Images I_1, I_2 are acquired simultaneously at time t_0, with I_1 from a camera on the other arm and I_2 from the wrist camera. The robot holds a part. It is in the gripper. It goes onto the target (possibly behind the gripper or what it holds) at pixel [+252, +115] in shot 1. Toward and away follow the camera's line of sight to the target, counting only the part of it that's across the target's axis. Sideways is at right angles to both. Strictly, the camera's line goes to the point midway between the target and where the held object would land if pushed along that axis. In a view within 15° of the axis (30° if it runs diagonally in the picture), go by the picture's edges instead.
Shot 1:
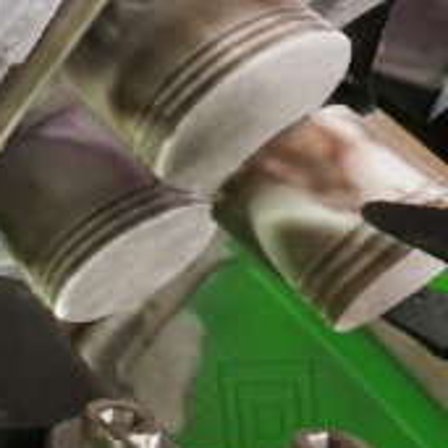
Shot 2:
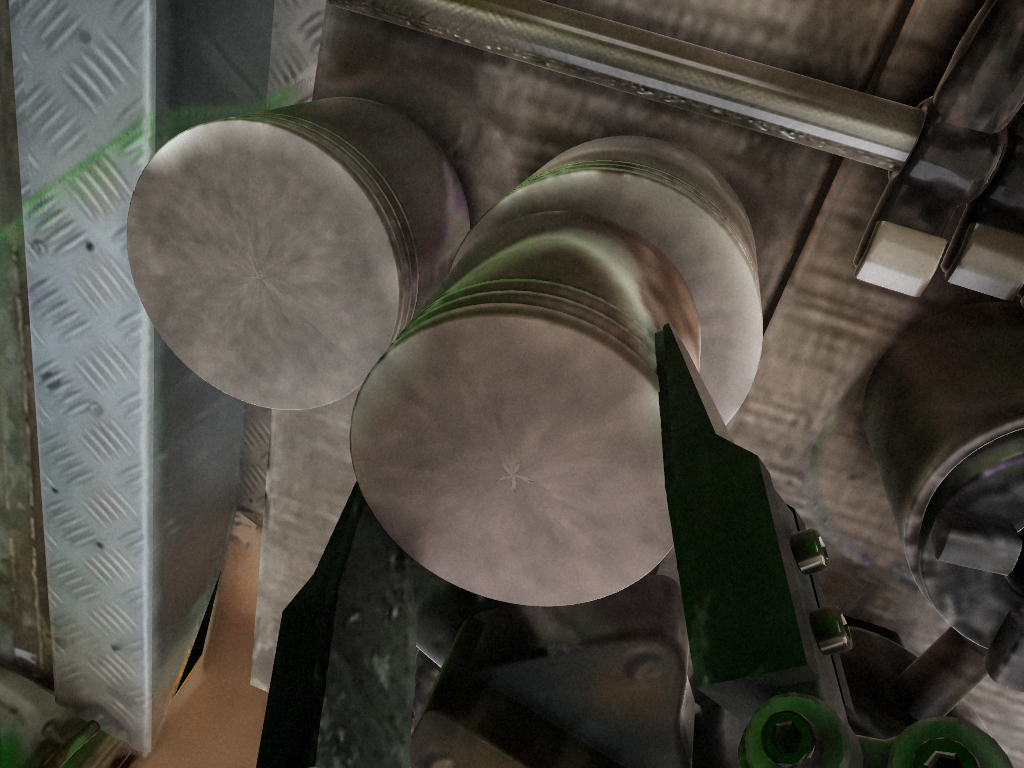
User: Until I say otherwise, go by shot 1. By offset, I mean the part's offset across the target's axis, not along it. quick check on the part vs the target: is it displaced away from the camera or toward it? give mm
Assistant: toward the camera, 3.0 mm
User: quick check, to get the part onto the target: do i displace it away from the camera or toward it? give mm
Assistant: away from the camera, 3.0 mm
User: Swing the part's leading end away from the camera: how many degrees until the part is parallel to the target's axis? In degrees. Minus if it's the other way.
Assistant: 3
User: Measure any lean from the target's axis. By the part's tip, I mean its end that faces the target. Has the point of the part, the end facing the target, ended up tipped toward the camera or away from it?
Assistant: Toward the camera
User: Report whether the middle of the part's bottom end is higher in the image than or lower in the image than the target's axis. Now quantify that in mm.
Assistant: lower, 6.5 mm
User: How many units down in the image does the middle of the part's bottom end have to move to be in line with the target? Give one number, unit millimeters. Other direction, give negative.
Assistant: -6.5
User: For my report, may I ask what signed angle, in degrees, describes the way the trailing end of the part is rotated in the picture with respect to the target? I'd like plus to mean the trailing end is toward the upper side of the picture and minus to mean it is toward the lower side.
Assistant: +4°
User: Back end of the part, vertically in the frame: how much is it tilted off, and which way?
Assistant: 4°, up
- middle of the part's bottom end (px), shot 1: [277, 165]
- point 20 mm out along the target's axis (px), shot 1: [295, 154]
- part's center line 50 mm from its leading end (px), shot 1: [406, 270]
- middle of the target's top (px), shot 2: [594, 334]
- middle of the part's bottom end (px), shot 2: [566, 338]
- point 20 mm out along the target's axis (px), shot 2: [580, 366]
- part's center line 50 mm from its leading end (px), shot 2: [515, 468]
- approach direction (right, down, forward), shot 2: [0.24, -0.40, 0.89]
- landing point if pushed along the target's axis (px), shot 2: [582, 308]
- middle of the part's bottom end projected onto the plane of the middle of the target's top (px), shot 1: [235, 125]
